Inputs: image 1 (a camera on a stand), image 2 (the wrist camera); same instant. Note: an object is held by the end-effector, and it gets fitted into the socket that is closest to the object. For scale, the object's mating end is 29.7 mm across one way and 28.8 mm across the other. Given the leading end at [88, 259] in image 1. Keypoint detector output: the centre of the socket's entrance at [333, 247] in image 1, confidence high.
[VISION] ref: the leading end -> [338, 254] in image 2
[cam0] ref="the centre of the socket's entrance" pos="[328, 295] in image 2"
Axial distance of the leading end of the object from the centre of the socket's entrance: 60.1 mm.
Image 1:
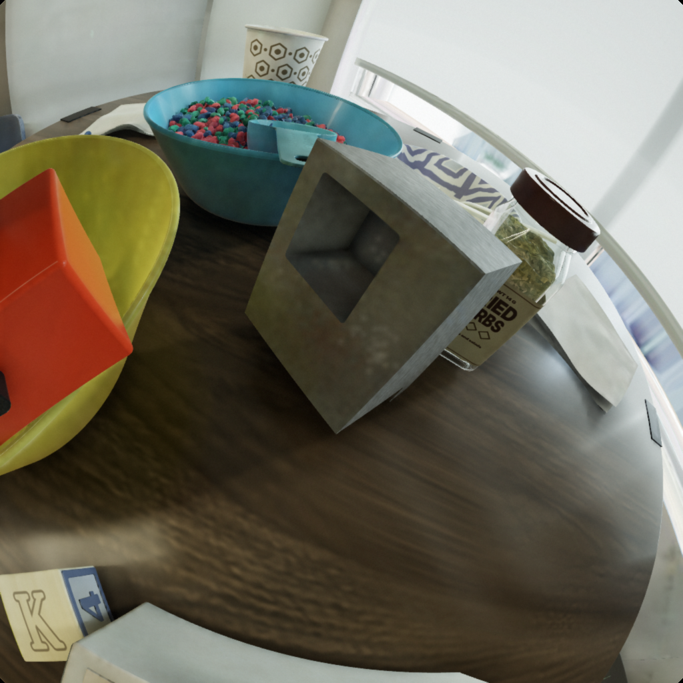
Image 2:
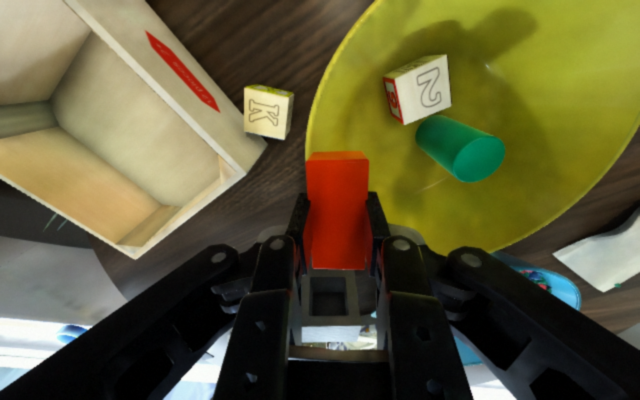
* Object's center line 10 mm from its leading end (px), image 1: [46, 286]
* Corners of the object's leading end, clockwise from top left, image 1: [53, 163], [101, 259], [136, 352], [64, 259]
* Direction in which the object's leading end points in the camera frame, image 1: [0.78, -0.49, 0.40]
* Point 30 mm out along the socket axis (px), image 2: [327, 277]
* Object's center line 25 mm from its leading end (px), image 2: [337, 217]
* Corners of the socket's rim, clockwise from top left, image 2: [310, 277], [345, 276], [348, 315], [308, 316]
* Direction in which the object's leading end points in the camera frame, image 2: [0.04, 0.93, 0.35]
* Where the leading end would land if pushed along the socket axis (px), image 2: [337, 295]
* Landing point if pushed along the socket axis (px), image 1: [317, 230]

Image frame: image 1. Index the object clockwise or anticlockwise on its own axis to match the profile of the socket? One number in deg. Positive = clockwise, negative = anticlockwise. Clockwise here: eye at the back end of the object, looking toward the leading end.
-4

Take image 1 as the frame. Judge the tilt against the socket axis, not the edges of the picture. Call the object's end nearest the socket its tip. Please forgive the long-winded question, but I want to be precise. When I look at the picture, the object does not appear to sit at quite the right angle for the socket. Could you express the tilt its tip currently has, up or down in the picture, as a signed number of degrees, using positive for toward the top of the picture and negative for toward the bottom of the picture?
+17°

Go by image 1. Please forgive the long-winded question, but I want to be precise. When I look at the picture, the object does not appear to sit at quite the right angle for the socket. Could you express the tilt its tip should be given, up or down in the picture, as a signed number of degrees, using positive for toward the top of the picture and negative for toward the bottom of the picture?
-17°

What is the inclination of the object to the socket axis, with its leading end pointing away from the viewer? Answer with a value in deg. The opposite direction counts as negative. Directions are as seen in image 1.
-15

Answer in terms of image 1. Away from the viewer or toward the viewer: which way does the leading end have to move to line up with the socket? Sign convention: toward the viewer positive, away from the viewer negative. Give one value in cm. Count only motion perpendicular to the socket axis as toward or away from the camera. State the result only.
0.57

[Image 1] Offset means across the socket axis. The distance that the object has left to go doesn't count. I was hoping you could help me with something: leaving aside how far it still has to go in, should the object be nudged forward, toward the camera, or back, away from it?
forward
